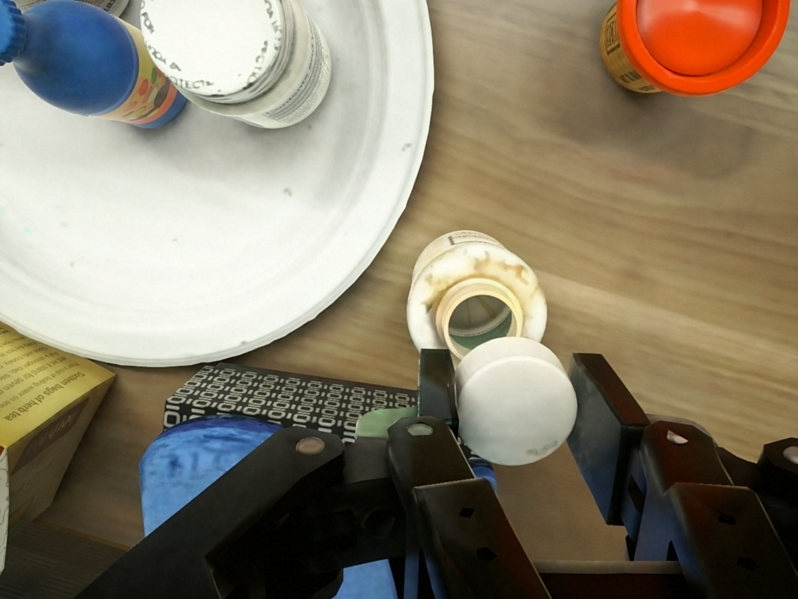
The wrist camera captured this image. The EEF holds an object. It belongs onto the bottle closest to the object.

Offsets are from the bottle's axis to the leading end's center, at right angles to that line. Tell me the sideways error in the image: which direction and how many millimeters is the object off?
Right, 3 mm
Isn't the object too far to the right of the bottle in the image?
Yes
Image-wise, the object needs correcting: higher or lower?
Higher
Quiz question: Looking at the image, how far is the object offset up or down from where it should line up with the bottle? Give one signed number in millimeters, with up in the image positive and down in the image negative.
-8 mm
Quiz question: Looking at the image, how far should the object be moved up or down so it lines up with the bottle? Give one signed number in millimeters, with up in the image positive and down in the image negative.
+8 mm
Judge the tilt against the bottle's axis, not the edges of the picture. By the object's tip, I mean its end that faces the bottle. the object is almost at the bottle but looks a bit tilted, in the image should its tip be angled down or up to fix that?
its tip should be angled down.
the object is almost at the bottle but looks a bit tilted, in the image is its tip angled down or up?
its tip is angled up.
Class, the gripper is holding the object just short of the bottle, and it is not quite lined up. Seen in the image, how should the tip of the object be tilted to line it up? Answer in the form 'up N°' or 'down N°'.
down 9°
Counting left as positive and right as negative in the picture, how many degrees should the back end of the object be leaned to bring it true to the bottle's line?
3°
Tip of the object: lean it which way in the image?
Right
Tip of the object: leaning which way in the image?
Left
